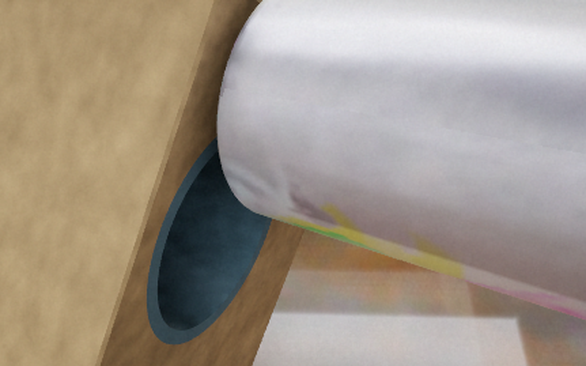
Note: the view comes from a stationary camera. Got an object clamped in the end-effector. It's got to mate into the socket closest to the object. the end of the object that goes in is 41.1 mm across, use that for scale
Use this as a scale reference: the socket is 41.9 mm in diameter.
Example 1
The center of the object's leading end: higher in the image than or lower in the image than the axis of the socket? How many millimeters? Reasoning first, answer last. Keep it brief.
Leading end at (289,102), socket at (220,235)
Gap along the axis ≈ 6.5 mm
Pushed straight in, it lands at (257,92)
Its miss has a component of 146.4 px toward the top of the picture
Scale that way ≈ 5.31 px/mm
Offset = 146.4 / 5.31 = 27.6 mm
=> 27.6 mm higher
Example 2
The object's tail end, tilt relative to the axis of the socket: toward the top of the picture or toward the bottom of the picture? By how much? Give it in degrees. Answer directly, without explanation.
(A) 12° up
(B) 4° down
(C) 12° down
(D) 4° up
D
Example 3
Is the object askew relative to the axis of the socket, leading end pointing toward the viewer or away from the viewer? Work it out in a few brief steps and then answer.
If it were straight, the object would be seen about 67° from end-on
It's seen about 56° from end-on
Its tail end leans 67 - 56 = 11° toward the viewer, so its leading end points away from the viewer
=> away
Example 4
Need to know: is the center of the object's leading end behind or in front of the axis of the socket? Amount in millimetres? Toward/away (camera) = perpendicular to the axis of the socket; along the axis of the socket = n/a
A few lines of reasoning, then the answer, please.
Leading end at (289,102), socket at (220,235)
Gap along the axis ≈ 6.5 mm
Pushed straight in, it lands at (257,92)
Its miss has a component of 16.8 px toward the viewer
Scale that way ≈ 2.19 px/mm
Offset = 16.8 / 2.19 = 7.7 mm
=> 7.7 mm in front
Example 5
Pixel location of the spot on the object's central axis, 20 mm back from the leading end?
(391,121)
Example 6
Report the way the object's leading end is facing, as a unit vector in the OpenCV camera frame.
[-0.72, -0.31, 0.63]
